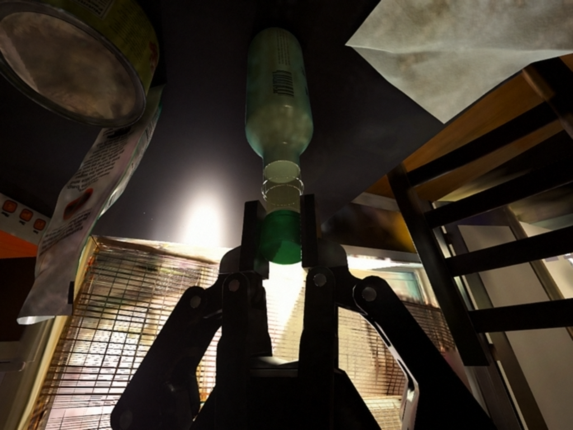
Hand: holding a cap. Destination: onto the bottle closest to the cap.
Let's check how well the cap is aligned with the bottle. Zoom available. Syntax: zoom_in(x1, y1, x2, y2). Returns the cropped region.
zoom_in(240, 170, 340, 270)
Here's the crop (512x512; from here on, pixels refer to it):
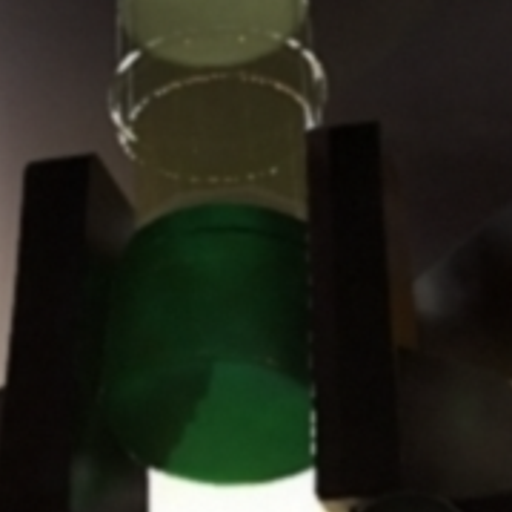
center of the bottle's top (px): (226, 230)
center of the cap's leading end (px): (233, 280)
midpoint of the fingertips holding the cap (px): (222, 181)
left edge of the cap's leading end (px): (117, 277)
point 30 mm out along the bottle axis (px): (240, 491)
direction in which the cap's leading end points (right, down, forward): [0.05, -0.75, 0.65]
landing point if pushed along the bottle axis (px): (229, 214)
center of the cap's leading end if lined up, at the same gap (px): (229, 295)
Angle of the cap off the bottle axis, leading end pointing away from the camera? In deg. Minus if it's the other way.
13
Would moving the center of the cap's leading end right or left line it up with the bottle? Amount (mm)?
0.5 mm left
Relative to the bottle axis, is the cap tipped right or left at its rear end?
left
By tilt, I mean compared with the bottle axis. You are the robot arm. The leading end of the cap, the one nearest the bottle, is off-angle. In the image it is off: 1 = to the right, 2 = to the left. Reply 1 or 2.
1
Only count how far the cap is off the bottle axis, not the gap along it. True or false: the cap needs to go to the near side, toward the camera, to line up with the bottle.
False
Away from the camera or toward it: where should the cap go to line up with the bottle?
Away from it
